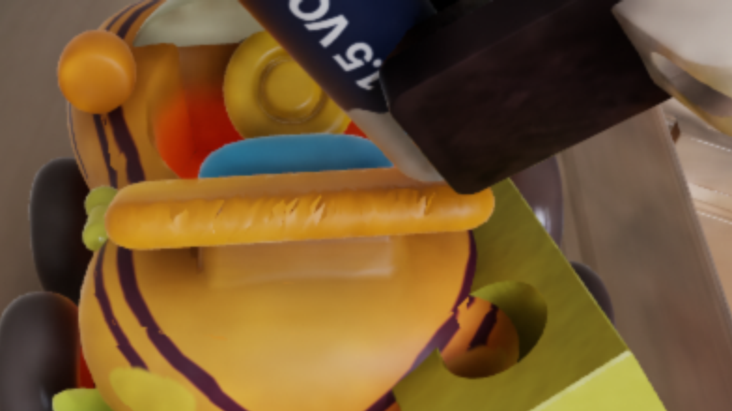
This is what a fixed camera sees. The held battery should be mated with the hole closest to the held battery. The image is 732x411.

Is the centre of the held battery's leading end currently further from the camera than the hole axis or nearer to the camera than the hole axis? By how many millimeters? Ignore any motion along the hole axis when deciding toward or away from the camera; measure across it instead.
further, 7.0 mm
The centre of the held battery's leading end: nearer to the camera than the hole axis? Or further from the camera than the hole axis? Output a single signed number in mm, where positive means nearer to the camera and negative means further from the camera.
-7.0
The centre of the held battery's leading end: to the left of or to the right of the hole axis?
right
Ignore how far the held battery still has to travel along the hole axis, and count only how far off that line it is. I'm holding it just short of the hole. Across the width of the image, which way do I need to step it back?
To the left.
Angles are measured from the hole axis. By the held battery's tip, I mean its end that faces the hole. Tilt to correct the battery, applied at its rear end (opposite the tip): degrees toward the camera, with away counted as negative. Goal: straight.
-17°
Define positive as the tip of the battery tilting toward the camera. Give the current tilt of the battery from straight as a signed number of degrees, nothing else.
-17
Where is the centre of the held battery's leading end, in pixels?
[447, 133]
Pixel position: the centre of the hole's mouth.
[490, 328]
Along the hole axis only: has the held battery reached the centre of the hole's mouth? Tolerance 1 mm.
no
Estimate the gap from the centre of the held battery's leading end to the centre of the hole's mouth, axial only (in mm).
23.6 mm
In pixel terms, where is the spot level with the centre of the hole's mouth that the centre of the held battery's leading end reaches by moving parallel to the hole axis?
[528, 259]
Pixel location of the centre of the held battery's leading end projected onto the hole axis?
[404, 206]
